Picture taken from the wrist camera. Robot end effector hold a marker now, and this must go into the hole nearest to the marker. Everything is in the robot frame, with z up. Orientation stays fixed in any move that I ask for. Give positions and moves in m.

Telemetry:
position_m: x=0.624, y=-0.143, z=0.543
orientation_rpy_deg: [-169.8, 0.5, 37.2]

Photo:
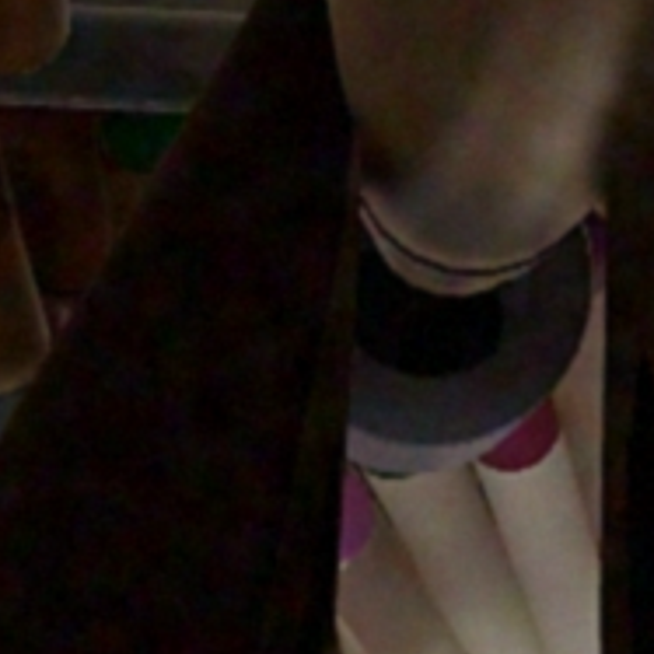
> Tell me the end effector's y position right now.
-0.143
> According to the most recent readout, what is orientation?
[-169.8, 0.5, 37.2]
